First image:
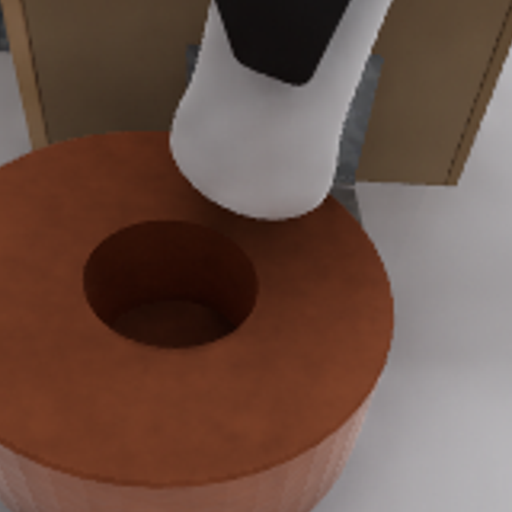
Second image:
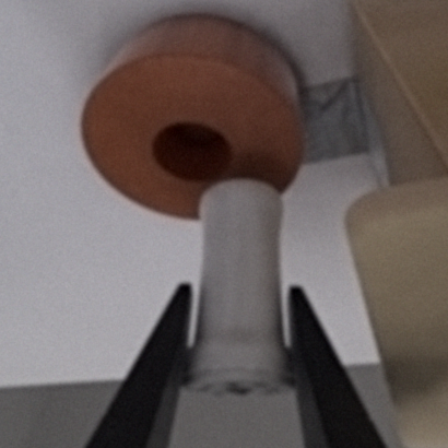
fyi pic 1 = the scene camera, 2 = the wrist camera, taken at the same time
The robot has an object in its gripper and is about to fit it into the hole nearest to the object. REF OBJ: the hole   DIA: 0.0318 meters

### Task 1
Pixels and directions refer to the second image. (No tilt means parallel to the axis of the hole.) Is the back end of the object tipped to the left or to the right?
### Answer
right
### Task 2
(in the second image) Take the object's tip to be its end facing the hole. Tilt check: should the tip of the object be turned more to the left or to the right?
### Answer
right
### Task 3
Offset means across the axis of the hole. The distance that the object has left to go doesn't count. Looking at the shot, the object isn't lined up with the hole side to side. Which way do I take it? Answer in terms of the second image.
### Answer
Left
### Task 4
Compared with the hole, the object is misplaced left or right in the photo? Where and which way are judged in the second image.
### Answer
Right
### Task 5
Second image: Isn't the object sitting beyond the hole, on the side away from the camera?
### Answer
Yes
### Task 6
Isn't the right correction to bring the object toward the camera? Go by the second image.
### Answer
Yes
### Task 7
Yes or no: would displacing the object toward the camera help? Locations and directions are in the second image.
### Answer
Yes
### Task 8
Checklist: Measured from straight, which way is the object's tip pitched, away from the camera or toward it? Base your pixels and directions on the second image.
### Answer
The tip is pitched 8° toward the camera.
